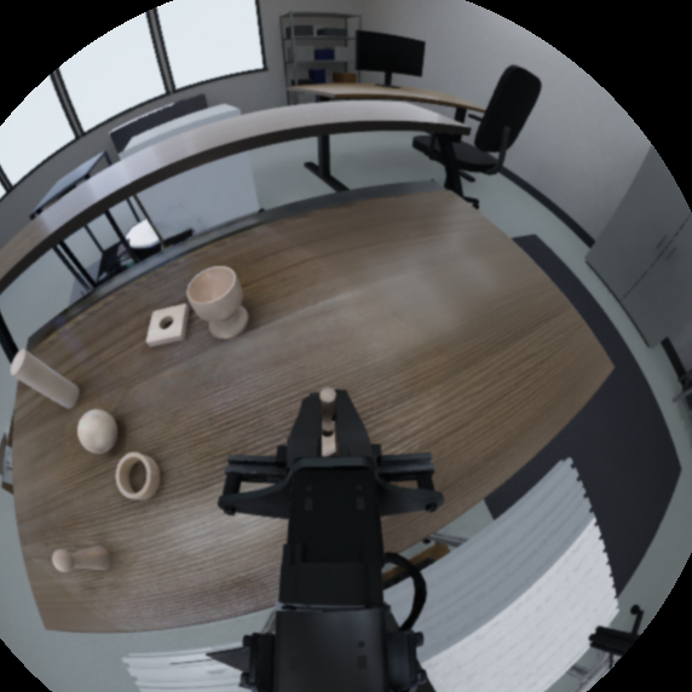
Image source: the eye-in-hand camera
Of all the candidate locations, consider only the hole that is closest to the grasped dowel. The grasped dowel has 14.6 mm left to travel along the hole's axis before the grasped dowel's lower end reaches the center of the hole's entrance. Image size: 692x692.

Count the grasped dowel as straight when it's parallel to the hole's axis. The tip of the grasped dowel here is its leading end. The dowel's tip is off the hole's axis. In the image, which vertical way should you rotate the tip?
Up
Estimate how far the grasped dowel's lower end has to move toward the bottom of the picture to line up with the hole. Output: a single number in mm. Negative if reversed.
0
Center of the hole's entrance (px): (327, 430)
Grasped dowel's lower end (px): (328, 425)
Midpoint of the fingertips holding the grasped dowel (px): (328, 407)
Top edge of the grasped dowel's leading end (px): (328, 419)
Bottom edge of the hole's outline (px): (327, 437)
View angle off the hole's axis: 15°
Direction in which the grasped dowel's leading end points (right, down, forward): [0.04, 0.47, 0.88]
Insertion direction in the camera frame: [0.03, 0.42, 0.91]
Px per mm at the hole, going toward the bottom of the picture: 1.3
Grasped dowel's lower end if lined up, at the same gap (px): (327, 424)
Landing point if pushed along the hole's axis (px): (328, 430)
